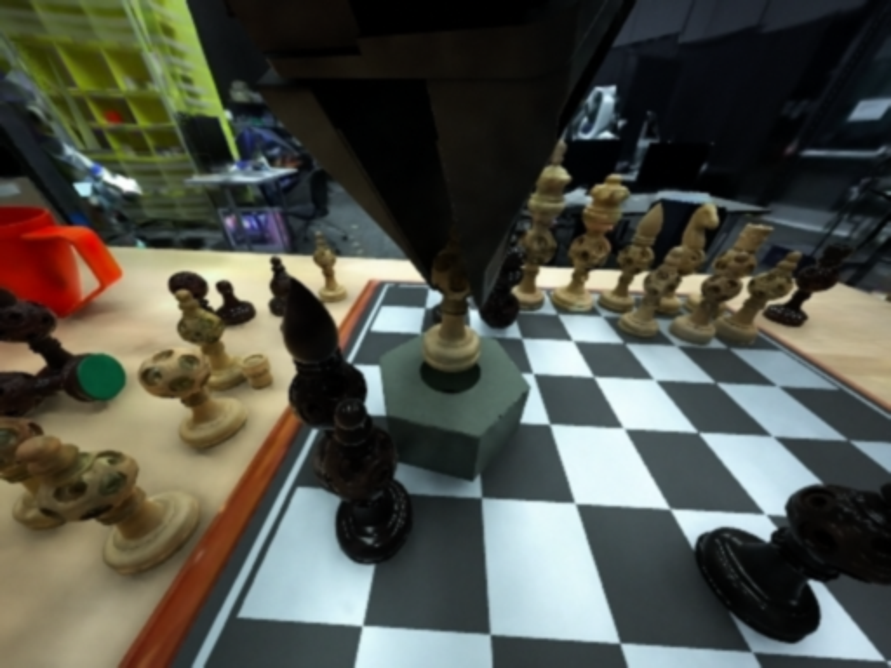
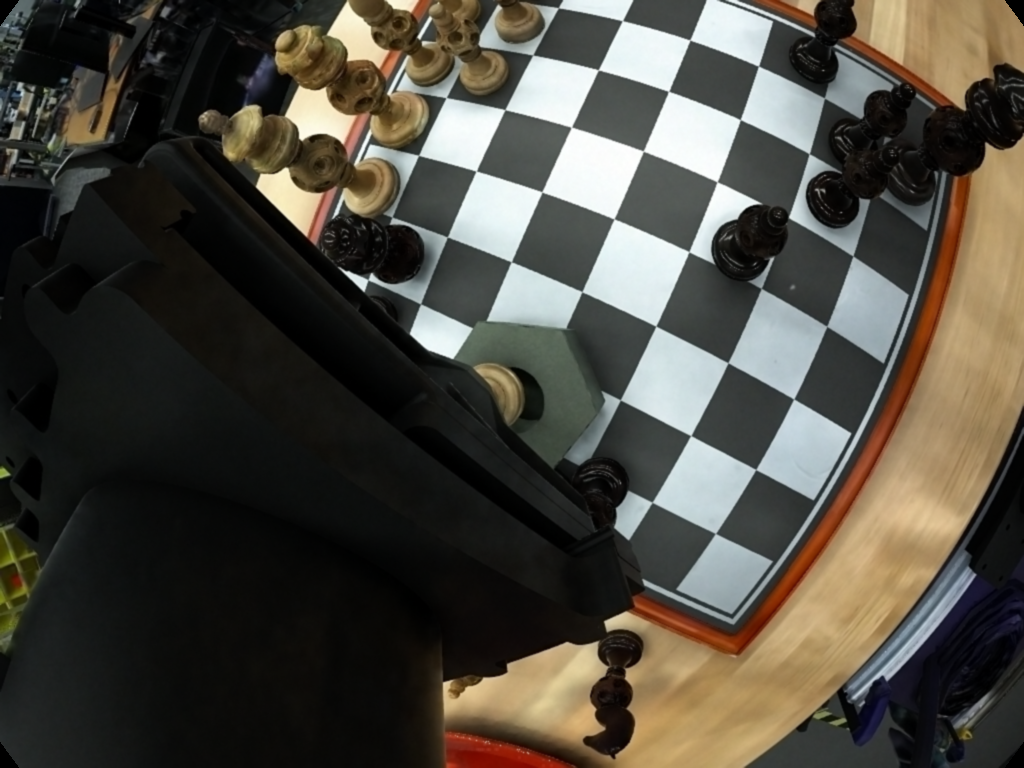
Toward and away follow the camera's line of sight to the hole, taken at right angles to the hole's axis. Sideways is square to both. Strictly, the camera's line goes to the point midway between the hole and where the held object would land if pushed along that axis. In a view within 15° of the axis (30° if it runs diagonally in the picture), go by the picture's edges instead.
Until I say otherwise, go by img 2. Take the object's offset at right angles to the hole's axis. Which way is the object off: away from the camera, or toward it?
away

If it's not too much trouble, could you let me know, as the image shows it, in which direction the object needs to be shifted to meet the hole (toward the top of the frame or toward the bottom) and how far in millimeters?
Toward the bottom of the frame, 5.2 mm

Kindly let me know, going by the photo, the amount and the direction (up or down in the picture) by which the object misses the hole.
Up, 5.2 mm
